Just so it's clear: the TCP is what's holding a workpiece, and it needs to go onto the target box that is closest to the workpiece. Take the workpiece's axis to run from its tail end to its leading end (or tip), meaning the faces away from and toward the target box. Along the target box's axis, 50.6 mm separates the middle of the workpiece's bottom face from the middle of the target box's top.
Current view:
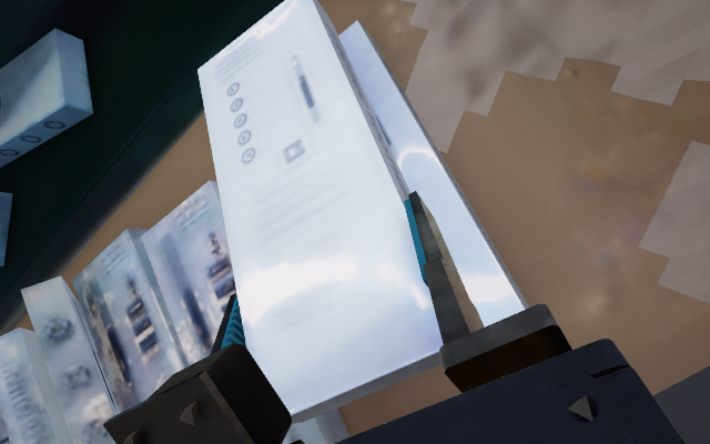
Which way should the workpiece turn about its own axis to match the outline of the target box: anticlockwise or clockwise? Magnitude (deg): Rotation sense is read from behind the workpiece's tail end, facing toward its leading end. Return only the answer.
1° anticlockwise
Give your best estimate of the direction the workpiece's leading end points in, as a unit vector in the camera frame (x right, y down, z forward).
[0.46, 0.32, 0.83]
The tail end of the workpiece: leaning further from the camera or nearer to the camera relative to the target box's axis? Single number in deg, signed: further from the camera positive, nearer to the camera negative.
+9
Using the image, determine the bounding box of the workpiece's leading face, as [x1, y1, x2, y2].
[228, 18, 482, 422]
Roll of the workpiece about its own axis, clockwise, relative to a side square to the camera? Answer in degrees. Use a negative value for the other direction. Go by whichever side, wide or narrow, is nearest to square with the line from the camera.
+28
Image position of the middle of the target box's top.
[376, 191]
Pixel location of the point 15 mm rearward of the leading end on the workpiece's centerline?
[303, 173]
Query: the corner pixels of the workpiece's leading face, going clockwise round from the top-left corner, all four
[228, 95], [330, 18], [482, 347], [302, 422]
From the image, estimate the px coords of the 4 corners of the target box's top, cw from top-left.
[261, 97], [357, 18], [533, 321], [396, 381]
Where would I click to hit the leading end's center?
[318, 184]
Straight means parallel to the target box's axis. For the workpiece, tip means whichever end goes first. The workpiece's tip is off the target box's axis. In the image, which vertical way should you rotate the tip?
Up
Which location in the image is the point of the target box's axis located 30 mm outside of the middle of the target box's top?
[357, 185]
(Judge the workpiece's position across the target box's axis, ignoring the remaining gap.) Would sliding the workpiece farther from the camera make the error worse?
Yes
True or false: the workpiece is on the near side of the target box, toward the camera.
False
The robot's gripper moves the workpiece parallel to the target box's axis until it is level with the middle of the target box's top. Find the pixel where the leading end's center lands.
[356, 194]
